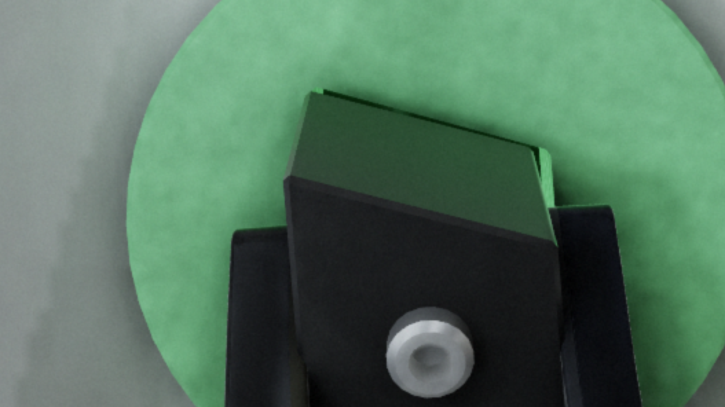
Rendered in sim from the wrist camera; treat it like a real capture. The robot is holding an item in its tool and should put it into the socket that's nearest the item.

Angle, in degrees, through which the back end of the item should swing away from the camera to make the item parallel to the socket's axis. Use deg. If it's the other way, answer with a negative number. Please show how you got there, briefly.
Leading end at (430, 216)
20 mm back along its center line: (433, 302)
If it were straight, that would be at (432, 278)
The difference has a component of 24.4 px farther from the camera
At about 9.94 px/mm, that's 24.4 / 9.94 = 2.5 mm
Its back end leans asin(2.5 / 20) = 7° that way, so its leading end points closer to the camera
Answer: -7
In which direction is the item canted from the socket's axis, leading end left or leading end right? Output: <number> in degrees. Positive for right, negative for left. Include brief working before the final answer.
Leading end at (430, 216)
20 mm back along its center line: (433, 302)
If it were straight, that would be at (432, 278)
The difference has a component of 0.8 px right
At about 10.45 px/mm, that's 0.8 / 10.45 = 0.1 mm
Its back end leans asin(0.1 / 20) = 0° that way
Answer: 0
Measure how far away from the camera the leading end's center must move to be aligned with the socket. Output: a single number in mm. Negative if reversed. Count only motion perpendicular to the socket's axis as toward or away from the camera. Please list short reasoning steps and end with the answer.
Leading end at (430, 216), socket at (441, 231)
Gap along the axis ≈ 2.6 mm
Pushed straight in, it lands at (430, 209)
Its miss has a component of 22.0 px closer to the camera
Scale that way ≈ 8.45 px/mm
Offset = 22.0 / 8.45 = 2.6 mm
Answer: 2.6
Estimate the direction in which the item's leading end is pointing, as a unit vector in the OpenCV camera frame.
[-0.01, -0.30, 0.95]
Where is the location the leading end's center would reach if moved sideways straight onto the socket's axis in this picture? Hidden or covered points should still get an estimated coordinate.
(441, 238)
